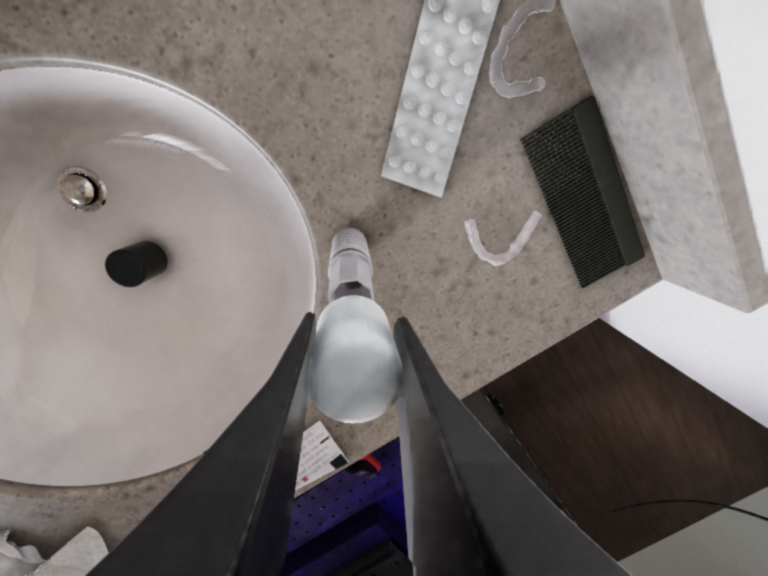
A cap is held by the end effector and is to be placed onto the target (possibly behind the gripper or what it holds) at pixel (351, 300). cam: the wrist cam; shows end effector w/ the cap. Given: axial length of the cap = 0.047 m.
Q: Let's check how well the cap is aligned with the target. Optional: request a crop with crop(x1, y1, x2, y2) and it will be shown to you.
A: crop(250, 230, 450, 430)
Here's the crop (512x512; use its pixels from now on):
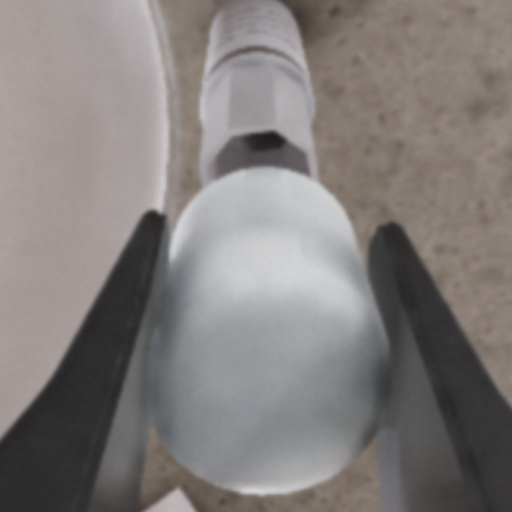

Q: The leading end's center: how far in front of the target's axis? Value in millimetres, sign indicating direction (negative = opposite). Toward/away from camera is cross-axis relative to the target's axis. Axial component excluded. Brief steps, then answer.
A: Leading end at (264, 249), target at (260, 180)
Gap along the axis ≈ 32.2 mm
Pushed straight on, it lands at (261, 176)
Its miss has a component of 4.1 px toward the viewer
Scale that way ≈ 4.68 px/mm
Offset = 4.1 / 4.68 = 0.9 mm
Answer: 0.9

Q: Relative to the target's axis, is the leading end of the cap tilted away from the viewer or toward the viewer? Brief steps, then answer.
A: If it were straight, the cap would be seen about 27° from end-on
It's seen about 21° from end-on
Its rear end leans 27 - 21 = 6° toward the viewer, so its leading end points away from the viewer
Answer: away
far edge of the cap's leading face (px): (267, 331)
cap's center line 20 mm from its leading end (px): (266, 299)
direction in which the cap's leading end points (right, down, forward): [-0.10, -0.25, 0.96]
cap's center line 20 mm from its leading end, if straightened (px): (266, 311)
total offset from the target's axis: 0.9 mm
